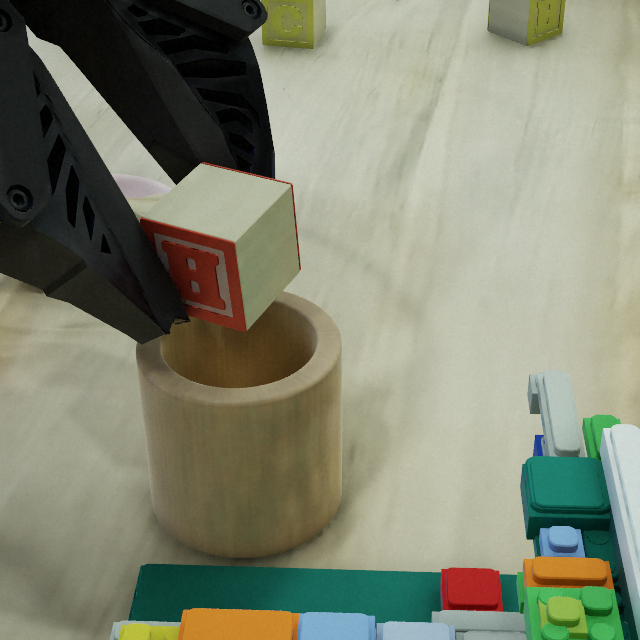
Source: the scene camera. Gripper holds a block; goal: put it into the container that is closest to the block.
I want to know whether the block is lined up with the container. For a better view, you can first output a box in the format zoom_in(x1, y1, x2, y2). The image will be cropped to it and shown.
zoom_in(10, 100, 350, 440)
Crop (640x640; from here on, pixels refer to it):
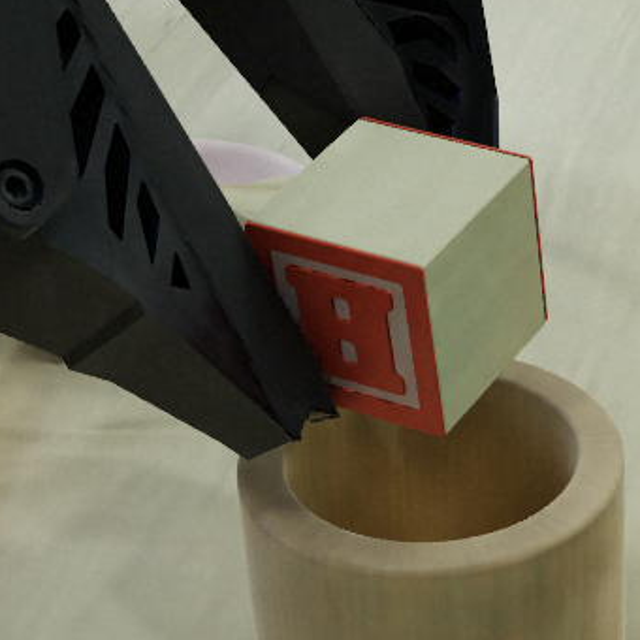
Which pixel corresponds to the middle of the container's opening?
(431, 451)
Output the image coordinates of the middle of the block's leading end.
(413, 354)
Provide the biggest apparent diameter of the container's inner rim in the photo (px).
295
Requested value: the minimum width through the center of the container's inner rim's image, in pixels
168
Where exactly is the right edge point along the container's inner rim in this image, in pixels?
(578, 443)
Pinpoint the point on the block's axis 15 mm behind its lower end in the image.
(401, 270)
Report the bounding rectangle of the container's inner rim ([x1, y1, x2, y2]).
[283, 371, 578, 540]
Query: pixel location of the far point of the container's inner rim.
(426, 371)
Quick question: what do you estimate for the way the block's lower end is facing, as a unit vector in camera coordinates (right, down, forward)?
[0.07, 0.78, 0.62]
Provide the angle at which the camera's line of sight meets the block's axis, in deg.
54
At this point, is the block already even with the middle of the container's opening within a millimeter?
No
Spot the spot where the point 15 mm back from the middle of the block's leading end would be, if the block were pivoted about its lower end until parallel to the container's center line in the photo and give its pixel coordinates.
(407, 266)
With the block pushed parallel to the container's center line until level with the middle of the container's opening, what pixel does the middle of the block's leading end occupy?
(418, 447)
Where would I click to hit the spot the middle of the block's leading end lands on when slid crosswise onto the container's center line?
(426, 358)
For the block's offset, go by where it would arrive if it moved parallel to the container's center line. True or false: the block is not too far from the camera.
False
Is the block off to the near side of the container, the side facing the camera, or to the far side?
far
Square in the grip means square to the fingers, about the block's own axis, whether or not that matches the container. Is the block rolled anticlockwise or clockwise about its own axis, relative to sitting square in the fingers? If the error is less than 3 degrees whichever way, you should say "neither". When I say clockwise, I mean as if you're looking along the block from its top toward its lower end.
neither
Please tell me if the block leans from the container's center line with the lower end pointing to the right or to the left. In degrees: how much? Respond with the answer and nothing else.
4 degrees right
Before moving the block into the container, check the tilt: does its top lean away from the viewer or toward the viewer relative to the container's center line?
Toward
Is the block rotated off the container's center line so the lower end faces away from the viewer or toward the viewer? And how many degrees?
4 degrees away
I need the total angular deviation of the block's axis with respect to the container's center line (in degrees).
6
